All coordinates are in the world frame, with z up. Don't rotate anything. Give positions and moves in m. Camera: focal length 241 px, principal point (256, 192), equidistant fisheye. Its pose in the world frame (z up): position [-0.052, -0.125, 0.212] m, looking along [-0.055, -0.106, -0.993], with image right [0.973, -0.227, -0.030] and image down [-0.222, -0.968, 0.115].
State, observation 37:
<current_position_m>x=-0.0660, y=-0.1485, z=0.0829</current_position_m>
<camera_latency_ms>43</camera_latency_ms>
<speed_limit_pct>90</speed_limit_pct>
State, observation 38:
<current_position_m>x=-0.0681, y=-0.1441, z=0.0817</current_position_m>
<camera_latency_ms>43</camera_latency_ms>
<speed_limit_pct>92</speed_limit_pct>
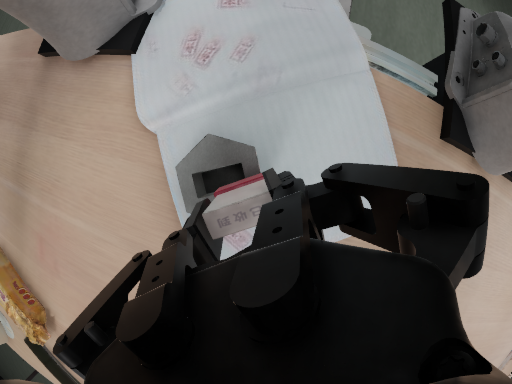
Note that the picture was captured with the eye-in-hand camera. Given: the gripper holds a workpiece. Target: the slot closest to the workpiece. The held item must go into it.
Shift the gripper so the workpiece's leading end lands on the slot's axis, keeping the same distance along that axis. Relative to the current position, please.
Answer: x=-0.0183, y=0.0123, z=0.0000
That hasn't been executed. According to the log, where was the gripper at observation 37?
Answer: x=-0.0660, y=-0.1485, z=0.0829
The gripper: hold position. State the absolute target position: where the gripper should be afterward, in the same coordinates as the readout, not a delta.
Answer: x=-0.0681, y=-0.1441, z=0.0817
